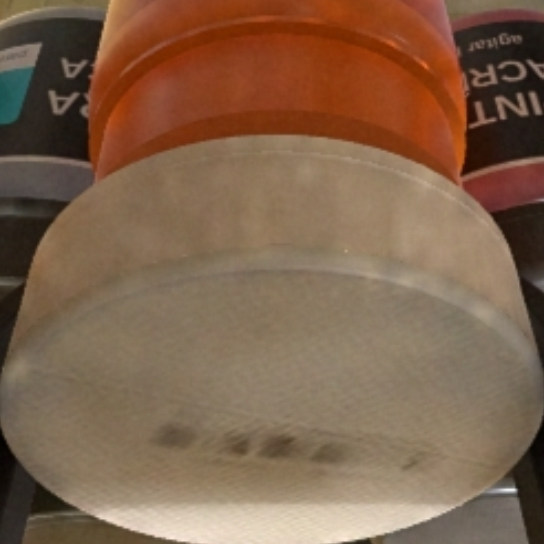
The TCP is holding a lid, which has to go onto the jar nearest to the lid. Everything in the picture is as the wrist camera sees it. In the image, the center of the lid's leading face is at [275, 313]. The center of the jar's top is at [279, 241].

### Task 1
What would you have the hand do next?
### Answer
Tilt the lid's tail end 5.7° to the far side, pivoting on its leading end. Shift the lid 1 mm right. Then guide it straight on.
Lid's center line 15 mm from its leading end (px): [275, 419]
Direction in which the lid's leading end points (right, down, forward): [-0.03, -0.62, 0.78]
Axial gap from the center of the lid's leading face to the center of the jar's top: 12 mm
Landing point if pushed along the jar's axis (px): [275, 241]
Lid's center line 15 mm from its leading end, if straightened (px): [275, 425]
